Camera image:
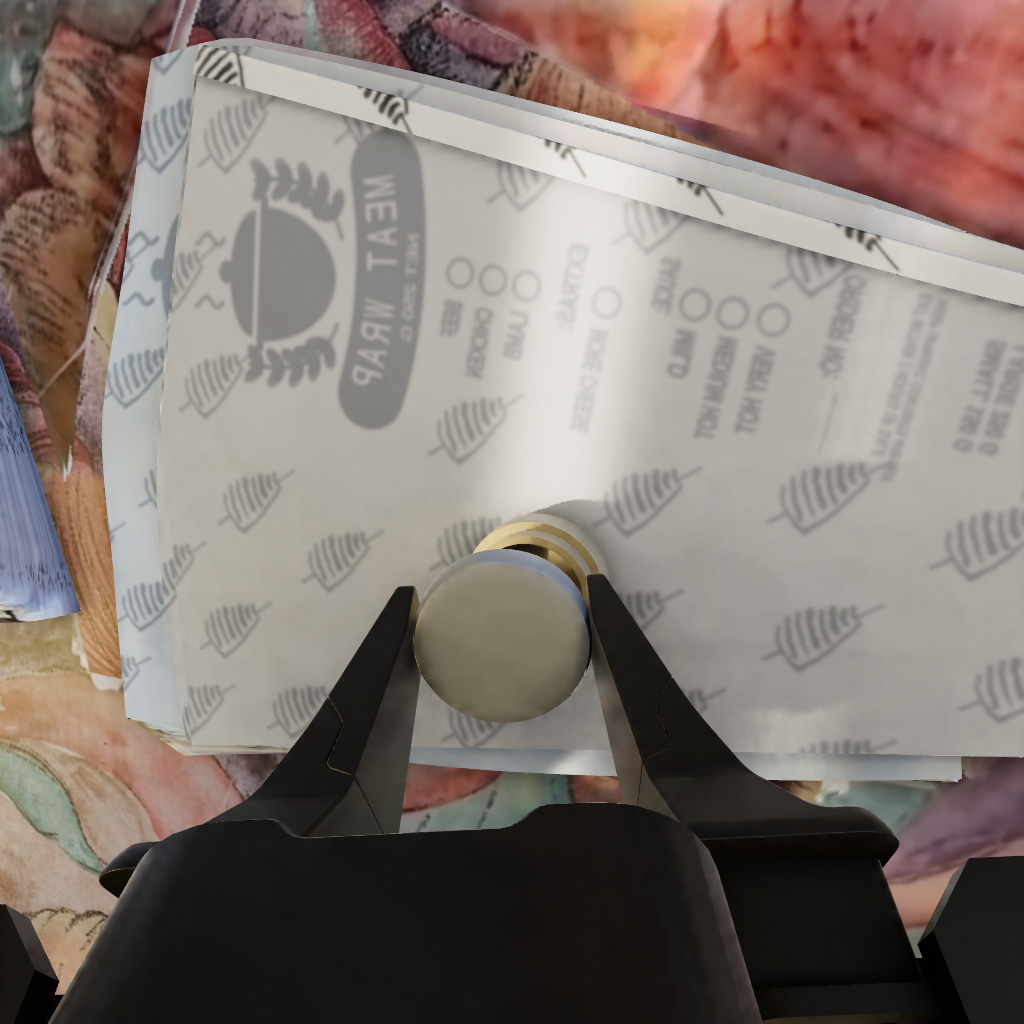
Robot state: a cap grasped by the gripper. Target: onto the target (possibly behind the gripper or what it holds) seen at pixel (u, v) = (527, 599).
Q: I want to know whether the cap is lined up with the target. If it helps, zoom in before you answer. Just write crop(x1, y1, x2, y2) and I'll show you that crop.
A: crop(380, 490, 690, 800)
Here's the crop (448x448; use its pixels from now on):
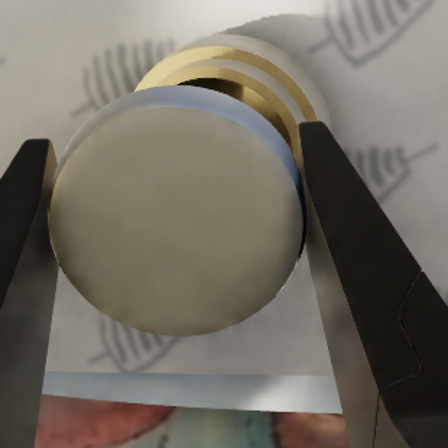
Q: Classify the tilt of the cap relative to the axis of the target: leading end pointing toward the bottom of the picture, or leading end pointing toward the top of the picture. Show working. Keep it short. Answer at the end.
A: Leading end at [178, 201]
10 mm back along its center line: [174, 231]
If it were straight, that would be at [161, 224]
The difference has a component of 6.7 px toward the bottom of the picture
At about 6.4 px/mm, that's 6.7 / 6.4 = 1.0 mm
Its tail end leans asin(1.0 / 10) = 6° that way, so its leading end points toward the top of the picture
Answer: Up
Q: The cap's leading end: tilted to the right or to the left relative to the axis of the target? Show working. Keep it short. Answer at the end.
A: Leading end at [178, 201]
10 mm back along its center line: [174, 231]
If it were straight, that would be at [161, 224]
The difference has a component of 13.1 px to the right
At about 6.53 px/mm, that's 13.1 / 6.53 = 2.0 mm
Its tail end leans asin(2.0 / 10) = 12° that way, so its leading end points to the left
Answer: Left
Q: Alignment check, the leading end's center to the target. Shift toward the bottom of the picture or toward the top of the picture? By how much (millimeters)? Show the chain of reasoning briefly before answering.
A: Leading end at [178, 201], target at [212, 157]
Gap along the axis ≈ 24.5 mm
Pushed straight on, it lands at [214, 155]
Its miss has a component of 2.3 px toward the top of the picture
Scale that way ≈ 5.33 px/mm
Offset = 2.3 / 5.33 = 0.4 mm
Answer: 0.4 mm down
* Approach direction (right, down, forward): [0.25, -0.18, 0.95]
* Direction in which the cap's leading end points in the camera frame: [0.05, -0.29, 0.96]
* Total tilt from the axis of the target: 13°
